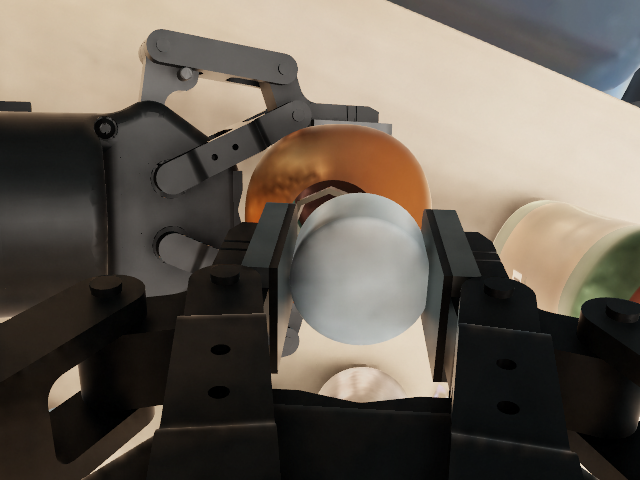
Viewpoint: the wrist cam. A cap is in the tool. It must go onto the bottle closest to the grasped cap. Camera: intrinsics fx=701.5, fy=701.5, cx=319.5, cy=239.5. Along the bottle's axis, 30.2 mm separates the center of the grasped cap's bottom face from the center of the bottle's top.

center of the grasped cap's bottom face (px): (359, 252)
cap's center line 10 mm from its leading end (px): (360, 271)
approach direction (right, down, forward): [0.06, -0.11, 0.99]
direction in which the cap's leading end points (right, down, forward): [0.05, -0.38, 0.92]
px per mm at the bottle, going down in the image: 3.7
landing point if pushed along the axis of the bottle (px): (360, 238)

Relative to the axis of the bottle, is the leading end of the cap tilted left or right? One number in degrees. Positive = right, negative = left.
-0.4

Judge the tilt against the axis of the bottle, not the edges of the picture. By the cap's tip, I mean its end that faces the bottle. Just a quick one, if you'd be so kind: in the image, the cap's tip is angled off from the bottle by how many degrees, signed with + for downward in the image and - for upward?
-15.7°

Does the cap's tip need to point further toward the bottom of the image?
Yes

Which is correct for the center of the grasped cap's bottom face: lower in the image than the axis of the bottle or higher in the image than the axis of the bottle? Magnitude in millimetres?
lower, 1.3 mm

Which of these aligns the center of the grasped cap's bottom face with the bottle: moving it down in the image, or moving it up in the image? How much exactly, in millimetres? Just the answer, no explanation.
up, 1.3 mm
